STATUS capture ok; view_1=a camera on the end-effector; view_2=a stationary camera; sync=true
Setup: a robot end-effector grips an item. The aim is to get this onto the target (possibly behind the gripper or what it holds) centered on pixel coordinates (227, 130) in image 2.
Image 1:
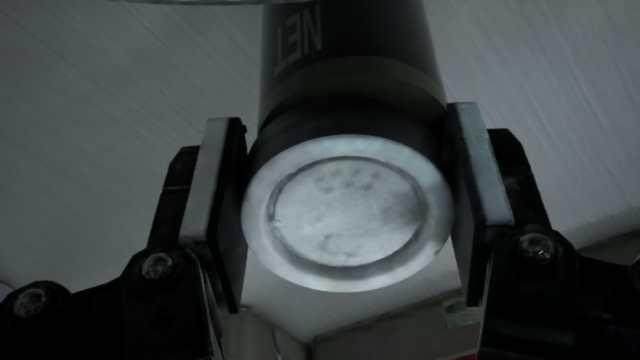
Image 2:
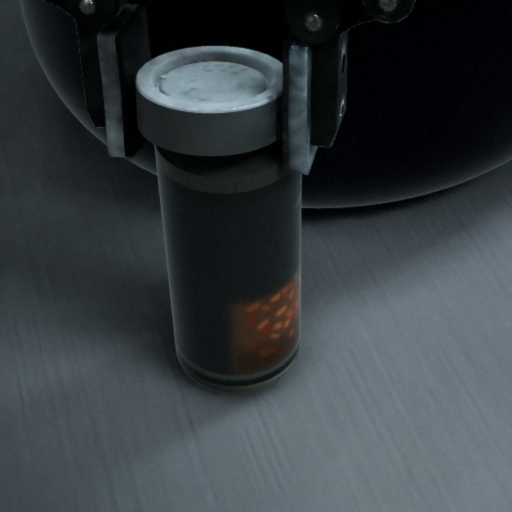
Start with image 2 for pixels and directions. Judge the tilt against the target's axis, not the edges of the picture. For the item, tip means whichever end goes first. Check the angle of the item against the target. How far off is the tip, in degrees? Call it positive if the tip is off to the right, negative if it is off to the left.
-3°
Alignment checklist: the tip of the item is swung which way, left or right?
left
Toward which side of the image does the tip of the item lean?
Left
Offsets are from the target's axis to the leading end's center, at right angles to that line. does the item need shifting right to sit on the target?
yes
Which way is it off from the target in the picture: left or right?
Left
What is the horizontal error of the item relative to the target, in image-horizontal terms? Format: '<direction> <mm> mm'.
left 3.6 mm
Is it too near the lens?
Yes
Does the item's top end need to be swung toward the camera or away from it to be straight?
The top end needs to be swung toward the camera.
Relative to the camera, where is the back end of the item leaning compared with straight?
Away from the camera
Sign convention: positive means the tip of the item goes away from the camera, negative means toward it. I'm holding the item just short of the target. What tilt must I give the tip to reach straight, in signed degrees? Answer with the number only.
10
